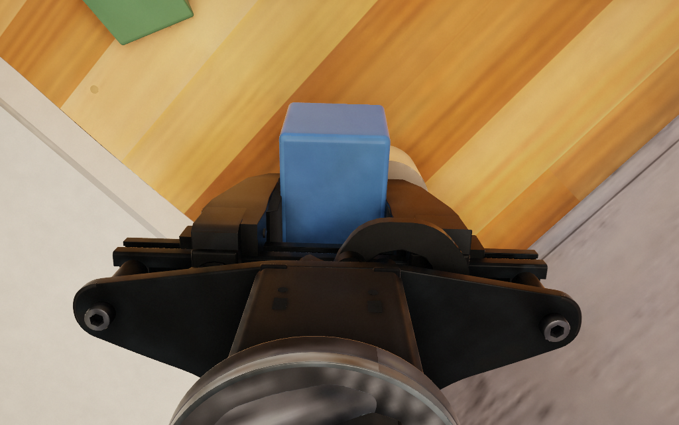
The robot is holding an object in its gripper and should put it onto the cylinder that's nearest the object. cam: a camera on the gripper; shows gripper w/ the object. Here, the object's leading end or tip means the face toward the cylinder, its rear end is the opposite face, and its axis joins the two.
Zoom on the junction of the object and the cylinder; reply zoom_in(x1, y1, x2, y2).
zoom_in(180, 65, 540, 425)
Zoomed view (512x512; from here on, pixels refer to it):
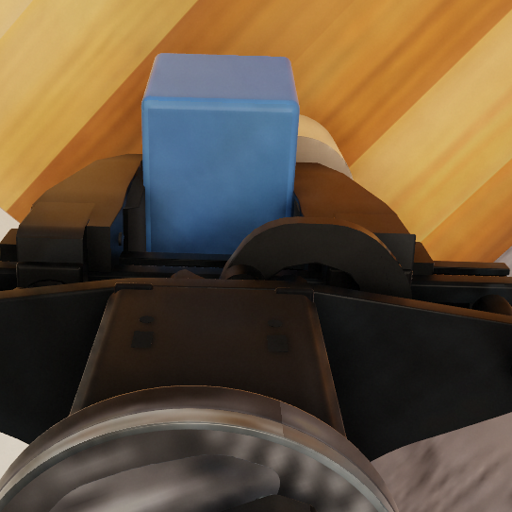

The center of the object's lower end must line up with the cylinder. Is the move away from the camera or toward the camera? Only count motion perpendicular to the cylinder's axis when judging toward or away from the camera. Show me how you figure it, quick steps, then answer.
Leading end at (219, 183), cylinder at (294, 195)
Gap along the axis ≈ 5.8 mm
Pushed straight on, it lands at (220, 176)
Its miss has a component of 25.2 px toward the camera
Scale that way ≈ 4.13 px/mm
Offset = 25.2 / 4.13 = 6.1 mm
Answer: away

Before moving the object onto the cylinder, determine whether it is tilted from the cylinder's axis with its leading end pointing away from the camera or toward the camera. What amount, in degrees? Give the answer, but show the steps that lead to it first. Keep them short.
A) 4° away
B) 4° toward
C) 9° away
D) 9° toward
Leading end at (219, 183)
20 mm back along its center line: (218, 224)
If it were straight, that would be at (217, 208)
The difference has a component of 15.6 px away from the camera
At about 4.71 px/mm, that's 15.6 / 4.71 = 3.3 mm
Its rear end leans asin(3.3 / 20) = 9° that way, so its leading end points toward the camera
Answer: D

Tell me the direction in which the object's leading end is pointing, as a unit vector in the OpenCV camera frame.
[0.01, -0.45, 0.89]

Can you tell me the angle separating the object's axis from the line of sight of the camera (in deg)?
25

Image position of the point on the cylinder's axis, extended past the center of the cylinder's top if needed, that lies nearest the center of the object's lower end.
(295, 202)
